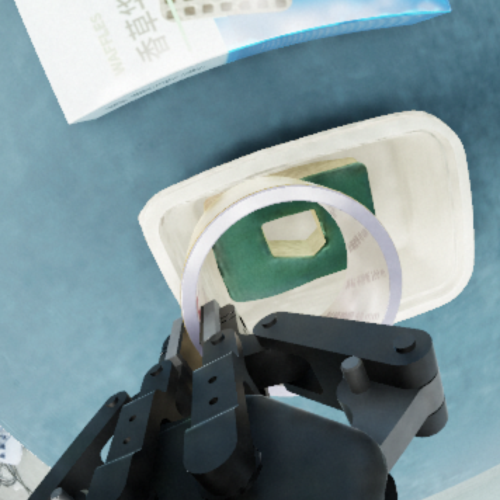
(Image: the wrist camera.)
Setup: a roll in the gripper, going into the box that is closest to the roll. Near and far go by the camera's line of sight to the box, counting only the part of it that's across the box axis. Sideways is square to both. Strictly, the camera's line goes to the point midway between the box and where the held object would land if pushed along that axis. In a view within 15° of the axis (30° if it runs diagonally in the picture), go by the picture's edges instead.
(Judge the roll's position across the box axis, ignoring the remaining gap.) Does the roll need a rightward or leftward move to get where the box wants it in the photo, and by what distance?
Rightward, 30 mm

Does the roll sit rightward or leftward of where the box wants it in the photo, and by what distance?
Leftward, 30 mm

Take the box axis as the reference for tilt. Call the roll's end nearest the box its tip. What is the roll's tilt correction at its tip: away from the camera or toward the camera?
The tip needs 7° toward the camera.

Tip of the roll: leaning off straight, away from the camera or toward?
Away

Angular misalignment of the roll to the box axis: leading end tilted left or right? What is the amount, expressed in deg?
Left, 5°

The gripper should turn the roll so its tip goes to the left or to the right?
So the tip goes to the right.
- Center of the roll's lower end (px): (274, 264)
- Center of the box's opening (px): (332, 252)
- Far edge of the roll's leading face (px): (312, 330)
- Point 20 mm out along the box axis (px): (342, 267)
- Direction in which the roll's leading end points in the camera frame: [-0.07, -0.47, 0.88]
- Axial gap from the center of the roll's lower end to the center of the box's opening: 12 mm
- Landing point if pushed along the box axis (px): (271, 254)
